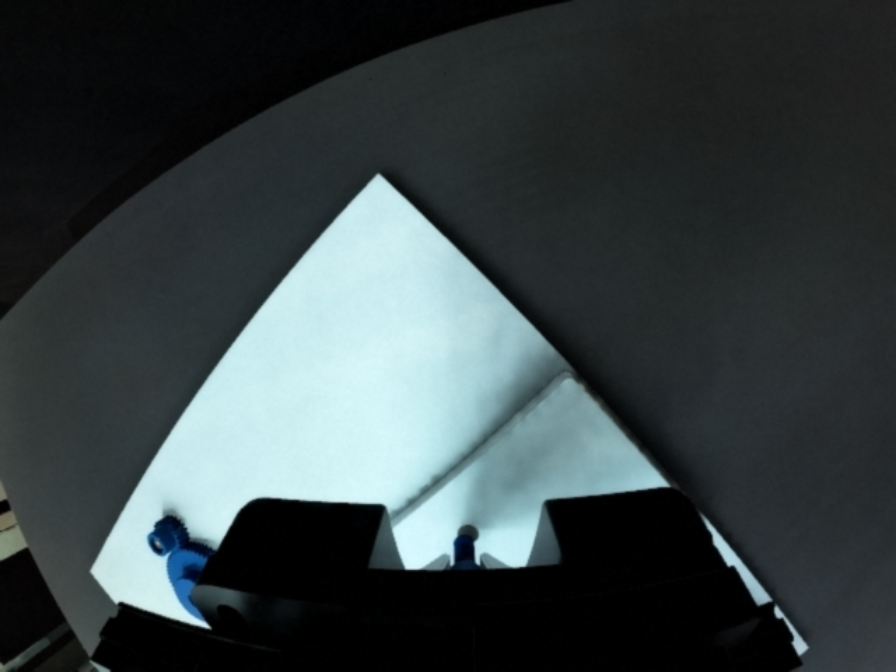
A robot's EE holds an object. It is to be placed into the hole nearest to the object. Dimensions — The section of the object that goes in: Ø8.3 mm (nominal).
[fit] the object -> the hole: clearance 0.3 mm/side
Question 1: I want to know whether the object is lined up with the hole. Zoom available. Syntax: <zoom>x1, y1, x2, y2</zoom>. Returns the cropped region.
<zoom>410, 460, 550, 600</zoom>
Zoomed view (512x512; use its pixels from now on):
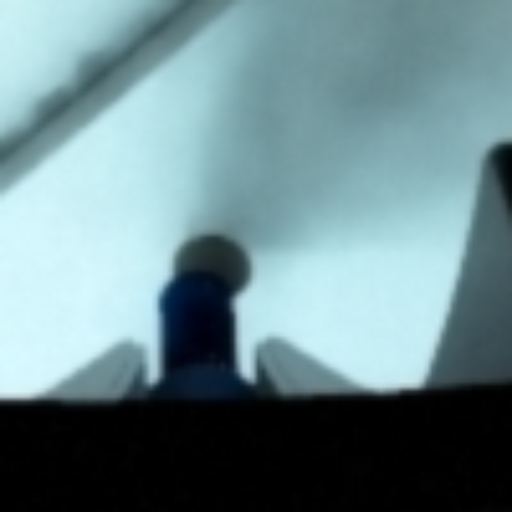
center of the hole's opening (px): (211, 269)
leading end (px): (196, 296)
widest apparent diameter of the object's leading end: 74 px
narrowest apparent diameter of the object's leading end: 57 px
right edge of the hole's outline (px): (251, 276)
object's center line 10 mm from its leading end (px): (197, 349)
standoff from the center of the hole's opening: 3 mm
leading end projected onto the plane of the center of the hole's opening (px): (199, 281)
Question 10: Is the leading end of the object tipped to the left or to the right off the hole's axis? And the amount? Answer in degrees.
8 degrees left
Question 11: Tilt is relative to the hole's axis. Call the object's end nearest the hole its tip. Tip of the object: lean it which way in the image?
Right
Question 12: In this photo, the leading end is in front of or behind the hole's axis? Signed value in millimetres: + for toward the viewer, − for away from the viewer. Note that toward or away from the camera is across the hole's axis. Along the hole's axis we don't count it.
-2
